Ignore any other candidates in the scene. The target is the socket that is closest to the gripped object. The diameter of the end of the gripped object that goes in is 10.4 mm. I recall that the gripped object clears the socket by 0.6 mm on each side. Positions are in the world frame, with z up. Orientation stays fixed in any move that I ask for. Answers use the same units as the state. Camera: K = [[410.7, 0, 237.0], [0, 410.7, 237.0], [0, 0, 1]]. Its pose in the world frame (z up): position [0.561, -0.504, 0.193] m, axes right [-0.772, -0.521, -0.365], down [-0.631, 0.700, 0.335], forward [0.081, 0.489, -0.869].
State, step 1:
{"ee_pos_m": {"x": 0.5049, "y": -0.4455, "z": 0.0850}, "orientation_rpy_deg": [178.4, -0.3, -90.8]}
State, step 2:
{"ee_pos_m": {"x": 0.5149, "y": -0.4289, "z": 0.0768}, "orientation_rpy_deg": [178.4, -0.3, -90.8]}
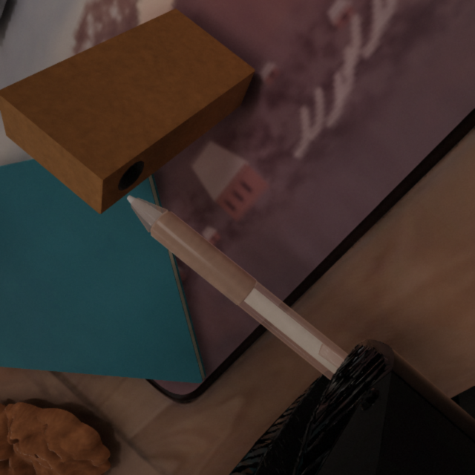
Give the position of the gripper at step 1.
{"x": 0.5049, "y": -0.4455, "z": 0.0850}
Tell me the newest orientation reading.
[178.4, -0.3, -90.8]
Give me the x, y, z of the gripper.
{"x": 0.5149, "y": -0.4289, "z": 0.0768}
